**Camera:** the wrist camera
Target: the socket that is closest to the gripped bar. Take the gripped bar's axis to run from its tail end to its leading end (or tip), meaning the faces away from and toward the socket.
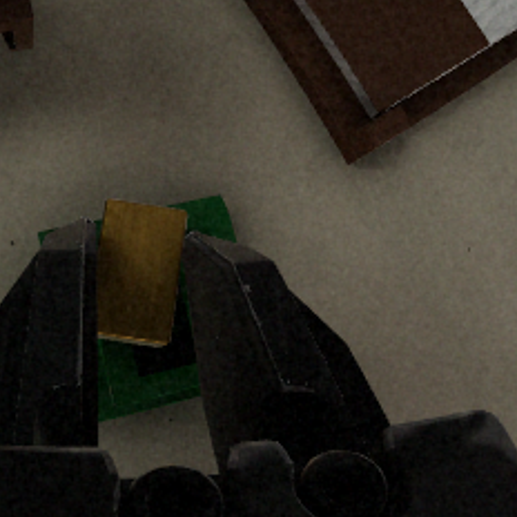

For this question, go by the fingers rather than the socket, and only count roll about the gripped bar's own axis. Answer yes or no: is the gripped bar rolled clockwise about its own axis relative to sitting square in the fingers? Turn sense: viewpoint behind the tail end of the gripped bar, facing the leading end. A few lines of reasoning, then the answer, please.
Across its leading end, its midline runs from [95, 274] to [170, 286]
Square in the fingers, that would run from [94, 280] to [171, 280]
So it's rolled about 9° clockwise
Answer: yes

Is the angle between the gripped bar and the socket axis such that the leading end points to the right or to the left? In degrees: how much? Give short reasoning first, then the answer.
Leading end at [132, 280]
10 mm back along its center line: [136, 273]
If it were straight, that would be at [141, 275]
The difference has a component of 4.9 px to the left
At about 5.16 px/mm, that's 4.9 / 5.16 = 0.9 mm
Its tail end leans asin(0.9 / 10) = 5° that way, so its leading end points to the right
Answer: right, 5°

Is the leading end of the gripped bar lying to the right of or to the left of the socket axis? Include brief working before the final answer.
Leading end at [132, 280], socket at [166, 313]
Gap along the axis ≈ 1.7 mm
Pushed straight in, it lands at [131, 281]
Its miss has a component of 34.0 px to the left
Scale that way ≈ 4.65 px/mm
Offset = 34.0 / 4.65 = 7.3 mm
Answer: left

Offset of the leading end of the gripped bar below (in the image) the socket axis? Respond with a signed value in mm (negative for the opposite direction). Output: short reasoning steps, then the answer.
Leading end at [132, 280], socket at [166, 313]
Gap along the axis ≈ 1.7 mm
Pushed straight in, it lands at [131, 281]
Its miss has a component of 32.0 px toward the top of the picture
Scale that way ≈ 4.69 px/mm
Offset = 32.0 / 4.69 = 6.8 mm
Answer: -6.8

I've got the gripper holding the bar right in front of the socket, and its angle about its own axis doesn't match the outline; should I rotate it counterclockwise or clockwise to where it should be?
Rotate it 22° counterclockwise.

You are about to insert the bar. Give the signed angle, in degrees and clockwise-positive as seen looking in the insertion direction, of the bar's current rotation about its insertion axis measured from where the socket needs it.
+22°

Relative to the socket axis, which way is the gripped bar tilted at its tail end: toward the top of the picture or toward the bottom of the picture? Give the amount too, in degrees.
up, 3°

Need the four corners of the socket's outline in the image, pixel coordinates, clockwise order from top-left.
[111, 259], [189, 242], [219, 365], [140, 386]

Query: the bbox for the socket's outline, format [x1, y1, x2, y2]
[111, 242, 219, 386]

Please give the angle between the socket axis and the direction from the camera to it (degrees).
12°

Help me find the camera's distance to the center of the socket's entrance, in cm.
12.2 cm

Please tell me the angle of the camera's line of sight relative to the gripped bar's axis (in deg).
9°

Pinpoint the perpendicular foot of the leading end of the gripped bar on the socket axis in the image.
[167, 313]
